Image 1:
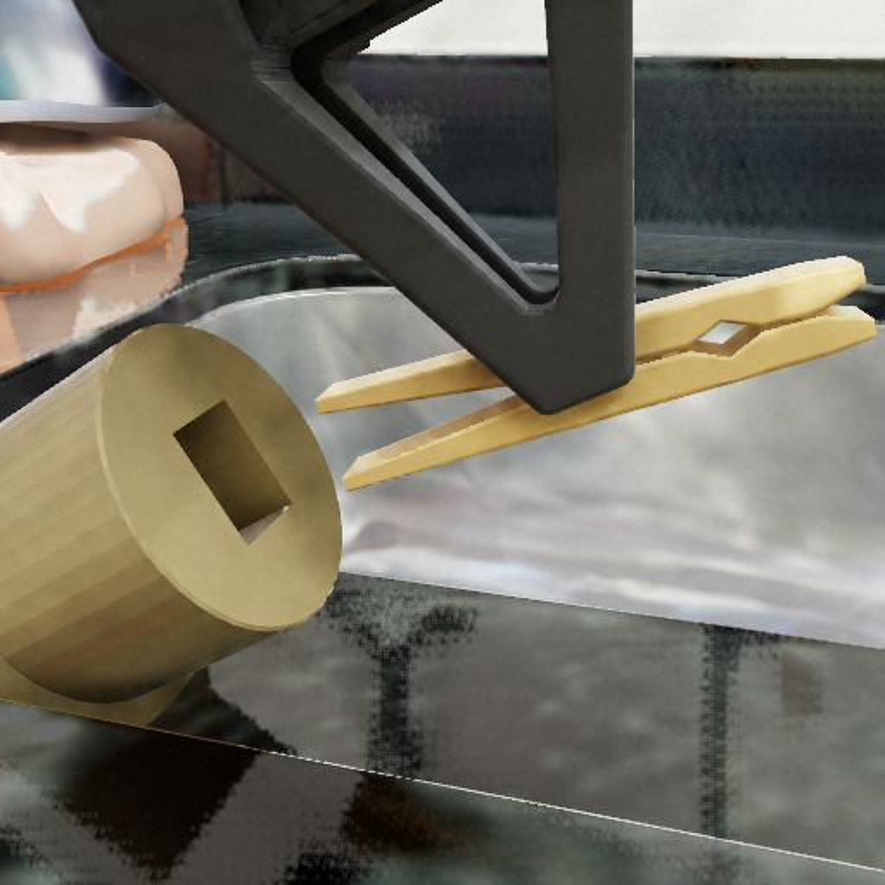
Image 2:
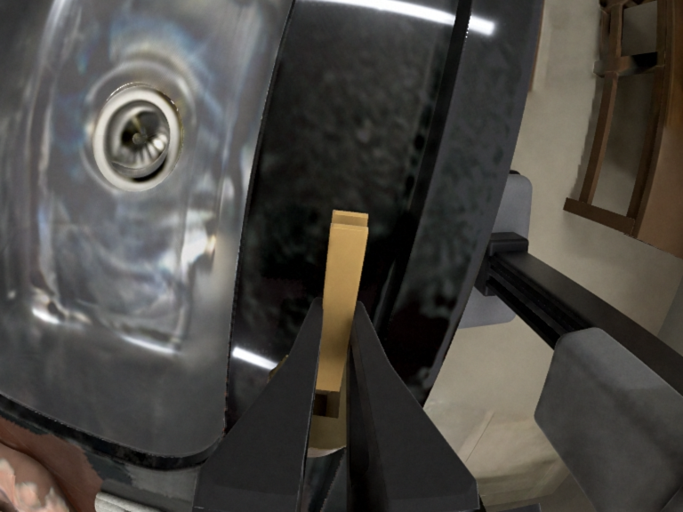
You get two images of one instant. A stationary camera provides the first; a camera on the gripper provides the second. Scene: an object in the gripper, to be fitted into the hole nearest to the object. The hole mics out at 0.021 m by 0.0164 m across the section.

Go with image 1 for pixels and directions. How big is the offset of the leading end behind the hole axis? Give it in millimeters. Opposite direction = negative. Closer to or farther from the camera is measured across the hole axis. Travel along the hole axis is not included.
2

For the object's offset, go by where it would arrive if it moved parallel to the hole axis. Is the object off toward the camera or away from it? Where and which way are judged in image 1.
away

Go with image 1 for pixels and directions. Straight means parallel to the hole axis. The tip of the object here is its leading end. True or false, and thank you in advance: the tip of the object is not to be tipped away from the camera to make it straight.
False
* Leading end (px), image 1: [339, 436]
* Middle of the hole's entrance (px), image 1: [235, 470]
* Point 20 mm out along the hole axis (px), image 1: [329, 418]
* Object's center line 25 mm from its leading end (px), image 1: [492, 395]
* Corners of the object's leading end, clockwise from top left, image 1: [314, 399], [332, 384], [362, 470], [346, 491]
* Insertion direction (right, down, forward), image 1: [-0.80, 0.41, 0.43]
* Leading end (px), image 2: [328, 376]
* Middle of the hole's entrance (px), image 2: [323, 395]
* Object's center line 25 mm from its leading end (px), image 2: [333, 340]
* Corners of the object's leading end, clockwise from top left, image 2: [318, 361], [341, 363], [339, 391], [314, 389]
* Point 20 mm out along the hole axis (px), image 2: [332, 383]
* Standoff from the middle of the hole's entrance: 19 mm
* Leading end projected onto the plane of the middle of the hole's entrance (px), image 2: [320, 387]
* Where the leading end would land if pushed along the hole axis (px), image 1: [253, 483]

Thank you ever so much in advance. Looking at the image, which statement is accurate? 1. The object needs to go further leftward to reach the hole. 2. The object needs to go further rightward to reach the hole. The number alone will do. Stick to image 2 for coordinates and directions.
2

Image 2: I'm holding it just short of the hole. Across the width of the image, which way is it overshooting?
To the left.
